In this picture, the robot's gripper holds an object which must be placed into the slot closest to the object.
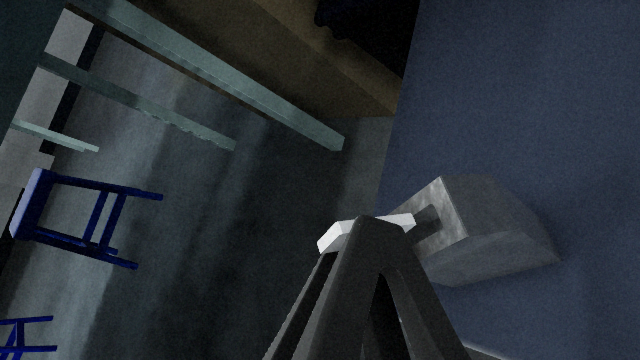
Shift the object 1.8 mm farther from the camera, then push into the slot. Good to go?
No. Roll the object 4° clockwise, as seen from its tail end. Then make that move, and guide it straight in.
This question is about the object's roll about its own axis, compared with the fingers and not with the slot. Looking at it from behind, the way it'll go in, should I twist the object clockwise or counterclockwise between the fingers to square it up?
clockwise
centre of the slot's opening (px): (419, 226)
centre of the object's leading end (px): (402, 227)
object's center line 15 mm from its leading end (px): (364, 233)
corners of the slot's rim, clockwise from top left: (398, 225), (432, 202), (443, 227), (407, 248)
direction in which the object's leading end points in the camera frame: [0.87, -0.04, 0.50]
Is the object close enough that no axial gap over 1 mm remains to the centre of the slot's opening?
no
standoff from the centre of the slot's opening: 9.1 mm
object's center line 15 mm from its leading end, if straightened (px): (363, 232)
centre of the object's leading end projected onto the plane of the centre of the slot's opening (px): (423, 225)
